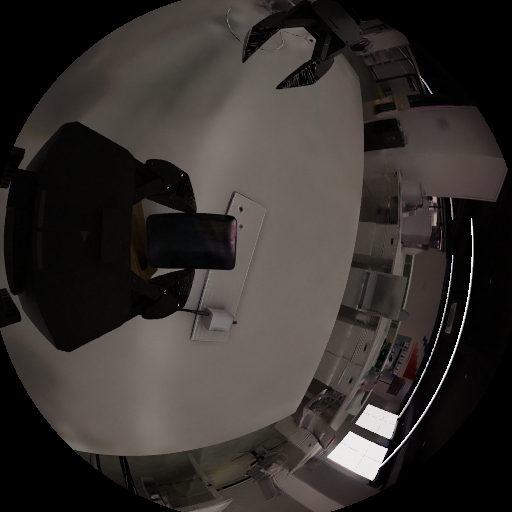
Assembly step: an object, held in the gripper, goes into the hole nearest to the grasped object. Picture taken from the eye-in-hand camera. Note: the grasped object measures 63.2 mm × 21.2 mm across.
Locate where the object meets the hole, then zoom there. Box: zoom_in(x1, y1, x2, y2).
zoom_in(110, 160, 290, 340)
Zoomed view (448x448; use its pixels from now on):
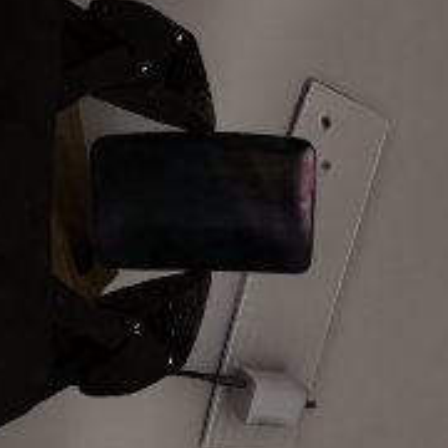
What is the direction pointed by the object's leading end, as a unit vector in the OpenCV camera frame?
[-0.99, -0.03, -0.17]
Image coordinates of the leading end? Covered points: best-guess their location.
[93, 200]
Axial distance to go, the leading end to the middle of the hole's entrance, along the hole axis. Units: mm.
13.3 mm
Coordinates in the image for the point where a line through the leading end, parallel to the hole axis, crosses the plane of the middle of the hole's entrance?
[70, 206]
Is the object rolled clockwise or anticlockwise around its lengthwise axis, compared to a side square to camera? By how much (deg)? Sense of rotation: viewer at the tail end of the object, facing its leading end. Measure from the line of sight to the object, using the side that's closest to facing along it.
Anticlockwise, 10°
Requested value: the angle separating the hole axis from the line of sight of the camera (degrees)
63°
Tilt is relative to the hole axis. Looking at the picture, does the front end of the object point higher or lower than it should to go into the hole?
higher
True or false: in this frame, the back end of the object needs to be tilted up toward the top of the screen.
True
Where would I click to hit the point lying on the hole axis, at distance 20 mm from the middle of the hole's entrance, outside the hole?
[105, 195]
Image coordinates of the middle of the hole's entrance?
[69, 205]
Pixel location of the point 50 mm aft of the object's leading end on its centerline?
[194, 202]
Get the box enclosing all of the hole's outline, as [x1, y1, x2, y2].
[46, 135, 94, 274]
